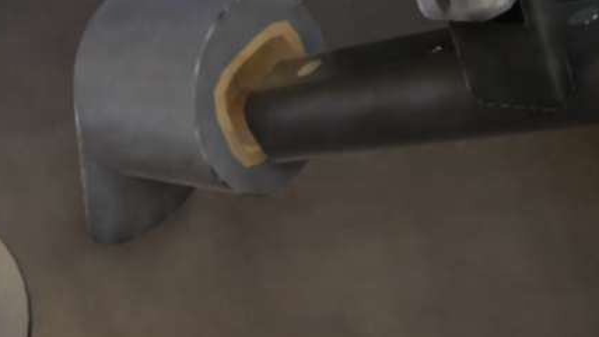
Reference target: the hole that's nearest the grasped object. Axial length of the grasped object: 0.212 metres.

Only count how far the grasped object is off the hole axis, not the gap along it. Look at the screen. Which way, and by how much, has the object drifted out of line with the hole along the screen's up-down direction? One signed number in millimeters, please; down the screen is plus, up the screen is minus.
+3.9 mm
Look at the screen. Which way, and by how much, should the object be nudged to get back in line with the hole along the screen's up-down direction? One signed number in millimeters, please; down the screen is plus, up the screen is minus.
-3.9 mm
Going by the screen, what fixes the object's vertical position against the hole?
Bring it higher
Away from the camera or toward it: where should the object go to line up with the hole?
Toward it
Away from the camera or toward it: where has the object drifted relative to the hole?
Away from it
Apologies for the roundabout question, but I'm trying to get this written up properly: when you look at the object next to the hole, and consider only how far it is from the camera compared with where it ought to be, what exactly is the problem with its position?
It's too far from the camera
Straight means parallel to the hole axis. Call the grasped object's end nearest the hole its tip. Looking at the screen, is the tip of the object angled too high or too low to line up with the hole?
Too low
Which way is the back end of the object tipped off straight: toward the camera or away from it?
The back end is tipped toward the camera.
